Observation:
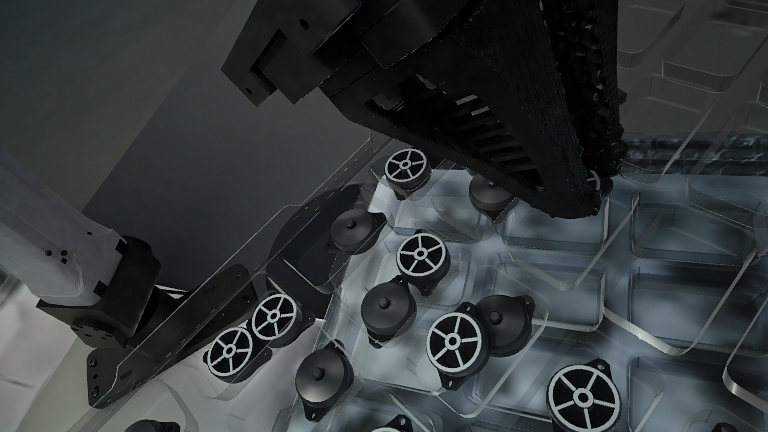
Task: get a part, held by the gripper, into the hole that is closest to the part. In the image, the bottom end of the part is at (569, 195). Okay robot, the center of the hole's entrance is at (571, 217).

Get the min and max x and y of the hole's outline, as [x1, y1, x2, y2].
[497, 158, 646, 287]

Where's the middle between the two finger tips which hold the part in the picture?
(589, 194)

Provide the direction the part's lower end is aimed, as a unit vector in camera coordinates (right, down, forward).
[0.26, 0.55, 0.79]

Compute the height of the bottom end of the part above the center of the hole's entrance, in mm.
1

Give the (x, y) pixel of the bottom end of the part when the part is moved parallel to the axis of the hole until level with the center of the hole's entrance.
(569, 197)

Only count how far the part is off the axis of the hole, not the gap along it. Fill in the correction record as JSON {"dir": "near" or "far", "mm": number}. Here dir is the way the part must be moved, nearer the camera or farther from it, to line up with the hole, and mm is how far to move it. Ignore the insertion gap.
{"dir": "near", "mm": 8}

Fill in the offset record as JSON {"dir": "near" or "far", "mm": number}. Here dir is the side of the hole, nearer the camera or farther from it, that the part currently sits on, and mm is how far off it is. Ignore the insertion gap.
{"dir": "far", "mm": 8}

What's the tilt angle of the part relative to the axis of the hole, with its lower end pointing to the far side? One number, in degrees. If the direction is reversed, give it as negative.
0

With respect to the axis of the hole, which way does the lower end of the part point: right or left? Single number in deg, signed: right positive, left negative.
-2
